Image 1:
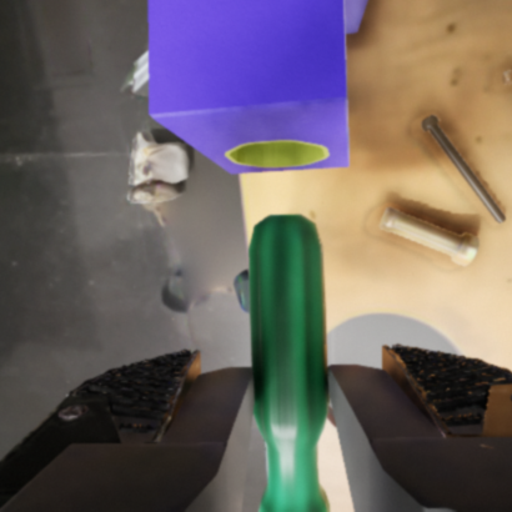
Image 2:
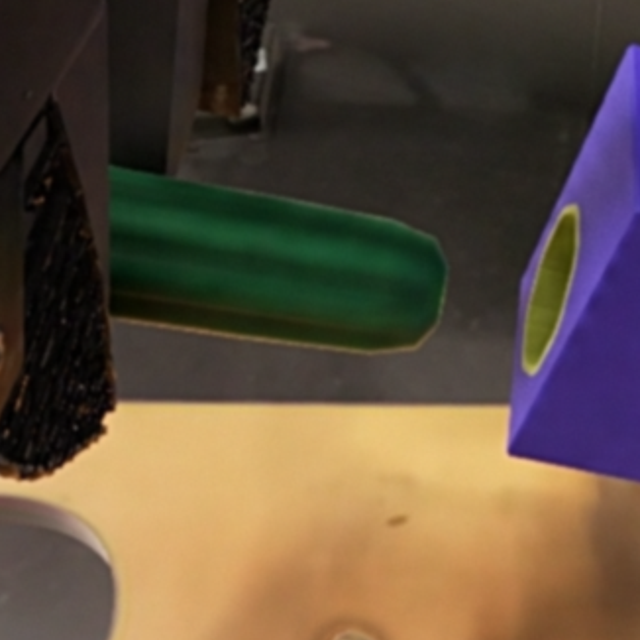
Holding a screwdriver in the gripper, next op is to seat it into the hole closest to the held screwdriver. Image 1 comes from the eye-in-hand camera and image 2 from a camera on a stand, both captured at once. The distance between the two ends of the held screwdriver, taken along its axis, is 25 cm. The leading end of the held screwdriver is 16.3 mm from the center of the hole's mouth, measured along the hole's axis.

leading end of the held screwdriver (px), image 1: [284, 214]
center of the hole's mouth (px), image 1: [277, 155]
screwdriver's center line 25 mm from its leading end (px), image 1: [287, 295]
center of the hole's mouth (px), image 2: [549, 288]
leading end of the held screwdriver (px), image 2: [443, 296]
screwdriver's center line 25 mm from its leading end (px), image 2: [290, 271]
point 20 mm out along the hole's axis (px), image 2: [433, 258]
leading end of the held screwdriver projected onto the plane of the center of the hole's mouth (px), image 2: [535, 318]
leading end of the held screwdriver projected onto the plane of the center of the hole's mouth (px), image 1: [283, 161]

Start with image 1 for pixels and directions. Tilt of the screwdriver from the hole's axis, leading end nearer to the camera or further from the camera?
nearer

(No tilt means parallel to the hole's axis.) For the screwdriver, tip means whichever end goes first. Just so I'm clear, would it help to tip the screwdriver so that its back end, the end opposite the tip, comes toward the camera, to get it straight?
Yes

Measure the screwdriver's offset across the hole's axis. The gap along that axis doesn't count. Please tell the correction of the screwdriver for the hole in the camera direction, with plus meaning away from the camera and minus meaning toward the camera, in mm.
-7.3 mm

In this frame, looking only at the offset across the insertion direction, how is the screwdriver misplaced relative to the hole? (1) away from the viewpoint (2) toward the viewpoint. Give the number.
1

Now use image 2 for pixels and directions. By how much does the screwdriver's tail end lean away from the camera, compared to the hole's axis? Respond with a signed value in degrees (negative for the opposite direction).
+6

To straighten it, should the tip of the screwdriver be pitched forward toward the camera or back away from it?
The tip should be pitched back away from the camera.
